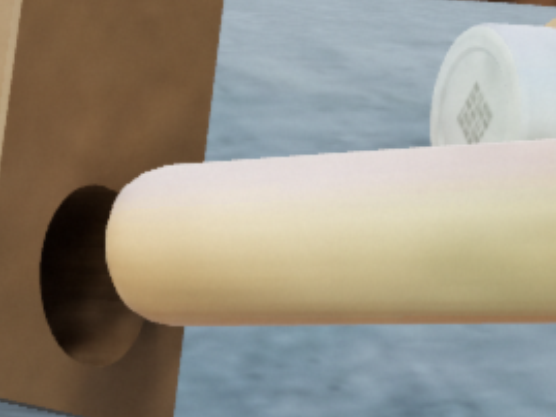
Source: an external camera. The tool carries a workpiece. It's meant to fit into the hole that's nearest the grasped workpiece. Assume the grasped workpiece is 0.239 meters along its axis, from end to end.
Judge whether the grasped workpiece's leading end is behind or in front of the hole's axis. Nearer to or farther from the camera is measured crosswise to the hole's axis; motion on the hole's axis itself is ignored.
Behind

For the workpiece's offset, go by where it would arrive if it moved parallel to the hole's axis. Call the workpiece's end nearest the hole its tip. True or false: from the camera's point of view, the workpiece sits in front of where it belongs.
False

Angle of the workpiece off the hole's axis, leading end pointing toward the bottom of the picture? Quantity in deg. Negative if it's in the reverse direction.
+1

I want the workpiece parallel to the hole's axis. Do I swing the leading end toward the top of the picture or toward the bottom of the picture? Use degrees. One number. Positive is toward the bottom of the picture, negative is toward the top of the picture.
-1

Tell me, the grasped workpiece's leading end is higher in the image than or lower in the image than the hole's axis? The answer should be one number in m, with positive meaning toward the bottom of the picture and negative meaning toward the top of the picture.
-0.0028

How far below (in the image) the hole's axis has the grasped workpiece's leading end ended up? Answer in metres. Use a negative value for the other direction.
-0.0028

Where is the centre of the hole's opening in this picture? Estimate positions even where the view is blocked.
[97, 276]

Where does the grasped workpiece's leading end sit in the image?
[133, 247]

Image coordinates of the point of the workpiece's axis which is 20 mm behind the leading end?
[318, 241]

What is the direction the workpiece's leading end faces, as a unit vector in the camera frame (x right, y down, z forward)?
[-0.85, -0.02, 0.52]

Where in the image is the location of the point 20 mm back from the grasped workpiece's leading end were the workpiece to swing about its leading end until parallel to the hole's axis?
[317, 247]

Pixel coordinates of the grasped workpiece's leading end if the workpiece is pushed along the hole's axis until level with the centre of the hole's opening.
[120, 247]
